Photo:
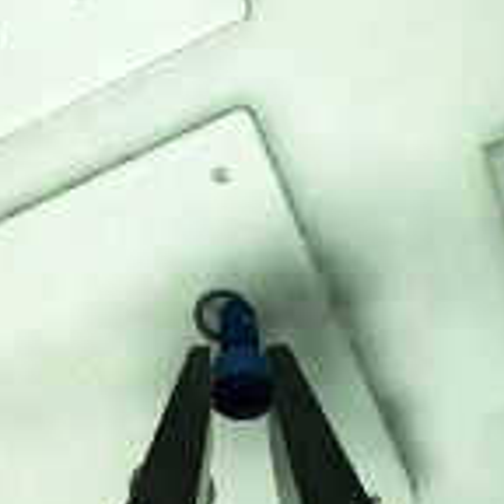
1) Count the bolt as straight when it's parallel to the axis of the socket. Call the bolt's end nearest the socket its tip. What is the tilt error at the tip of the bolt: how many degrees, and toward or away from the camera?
13° toward the camera
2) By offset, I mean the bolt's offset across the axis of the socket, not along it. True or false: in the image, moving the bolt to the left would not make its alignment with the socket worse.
True
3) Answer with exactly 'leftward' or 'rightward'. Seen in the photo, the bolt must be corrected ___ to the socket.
leftward
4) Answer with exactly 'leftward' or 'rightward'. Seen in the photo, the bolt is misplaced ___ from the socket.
rightward
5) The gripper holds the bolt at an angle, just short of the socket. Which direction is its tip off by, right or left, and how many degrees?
Left, 5 degrees
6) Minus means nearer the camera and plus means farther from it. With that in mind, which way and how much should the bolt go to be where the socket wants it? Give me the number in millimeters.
+2 mm
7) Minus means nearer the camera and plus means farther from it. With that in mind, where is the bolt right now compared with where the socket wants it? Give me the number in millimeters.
-2 mm
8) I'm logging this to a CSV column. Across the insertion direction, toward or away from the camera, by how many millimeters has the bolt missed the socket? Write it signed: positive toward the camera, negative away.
2
